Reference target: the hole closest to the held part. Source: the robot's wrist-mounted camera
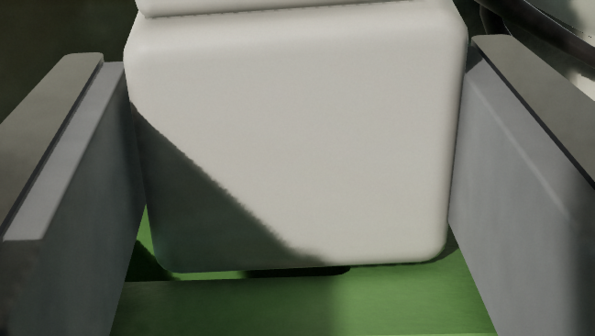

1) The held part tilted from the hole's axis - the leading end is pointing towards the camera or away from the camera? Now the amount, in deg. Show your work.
If it were straight, the held part would be seen about 67° from end-on
It's seen about 55° from end-on
Its back end leans 67 - 55 = 12° towards the camera, so its leading end points away from the camera
Answer: 12 deg away

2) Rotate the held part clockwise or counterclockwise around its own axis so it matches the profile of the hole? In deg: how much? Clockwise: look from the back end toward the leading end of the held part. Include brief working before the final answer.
Across its leading end, its midline runs from [169, 223] to [427, 209]
Matched to the hole, that would run from [170, 218] to [429, 214]
So it's rolled about 4° counterclockwise
Answer: 4 deg clockwise

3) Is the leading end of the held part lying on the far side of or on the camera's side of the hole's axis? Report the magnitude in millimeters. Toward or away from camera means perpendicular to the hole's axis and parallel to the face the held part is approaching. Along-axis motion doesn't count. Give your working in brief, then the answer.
Leading end at [297, 216], hole at [209, 234]
Gap along the axis ≈ 2.6 mm
Pushed straight in, it lands at [298, 235]
Its miss has a component of 9.7 px towards the camera
Scale that way ≈ 3.13 px/mm
Offset = 9.7 / 3.13 = 3.1 mm
Answer: 3.1 mm to the camera's side

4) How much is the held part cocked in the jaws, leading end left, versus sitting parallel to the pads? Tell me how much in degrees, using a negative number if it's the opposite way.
-2

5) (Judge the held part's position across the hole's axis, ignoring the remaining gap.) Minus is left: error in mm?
11.3 mm

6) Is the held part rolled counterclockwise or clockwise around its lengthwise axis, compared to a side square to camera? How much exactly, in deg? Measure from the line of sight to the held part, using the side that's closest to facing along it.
0 deg

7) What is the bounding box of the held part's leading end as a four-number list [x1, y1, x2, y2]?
[159, 162, 445, 281]

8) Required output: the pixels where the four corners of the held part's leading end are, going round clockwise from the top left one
[177, 175], [413, 162], [445, 267], [159, 281]

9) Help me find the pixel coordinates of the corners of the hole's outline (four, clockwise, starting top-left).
[101, 203], [349, 192], [352, 275], [42, 284]

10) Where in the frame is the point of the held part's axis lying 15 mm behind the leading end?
[291, 110]
